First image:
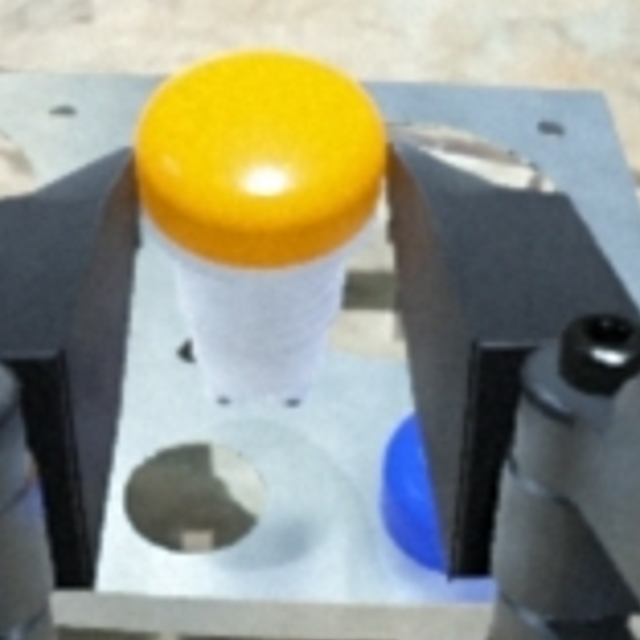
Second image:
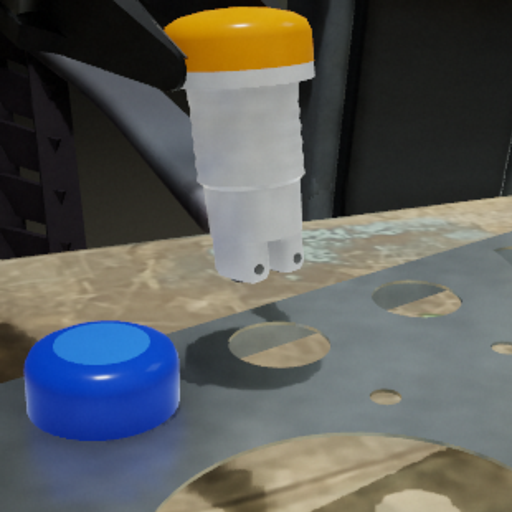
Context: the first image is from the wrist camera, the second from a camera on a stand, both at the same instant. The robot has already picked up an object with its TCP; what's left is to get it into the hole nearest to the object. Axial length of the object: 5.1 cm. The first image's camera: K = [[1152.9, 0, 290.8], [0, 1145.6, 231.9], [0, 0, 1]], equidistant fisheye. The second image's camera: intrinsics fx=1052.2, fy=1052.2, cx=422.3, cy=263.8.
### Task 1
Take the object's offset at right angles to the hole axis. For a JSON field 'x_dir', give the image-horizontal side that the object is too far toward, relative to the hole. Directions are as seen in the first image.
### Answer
right
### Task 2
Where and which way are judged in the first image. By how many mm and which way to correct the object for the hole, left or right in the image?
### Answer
10.1 mm left
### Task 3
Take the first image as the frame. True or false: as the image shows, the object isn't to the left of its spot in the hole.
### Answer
True
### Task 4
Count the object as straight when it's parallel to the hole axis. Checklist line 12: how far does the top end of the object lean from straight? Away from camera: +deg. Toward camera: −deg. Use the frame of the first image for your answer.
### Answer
-9°
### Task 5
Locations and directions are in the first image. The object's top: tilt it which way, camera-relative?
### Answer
Away from the camera.
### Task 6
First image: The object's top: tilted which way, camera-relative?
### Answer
Toward the camera.
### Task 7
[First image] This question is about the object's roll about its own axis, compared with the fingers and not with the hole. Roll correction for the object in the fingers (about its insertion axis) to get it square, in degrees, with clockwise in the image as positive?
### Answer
-3°
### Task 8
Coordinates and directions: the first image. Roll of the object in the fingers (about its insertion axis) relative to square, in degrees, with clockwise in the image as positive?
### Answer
3°
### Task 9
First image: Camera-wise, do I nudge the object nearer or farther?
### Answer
nearer
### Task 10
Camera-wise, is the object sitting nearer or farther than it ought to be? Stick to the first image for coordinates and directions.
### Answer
farther
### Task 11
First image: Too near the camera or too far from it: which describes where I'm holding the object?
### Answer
Too far from it.
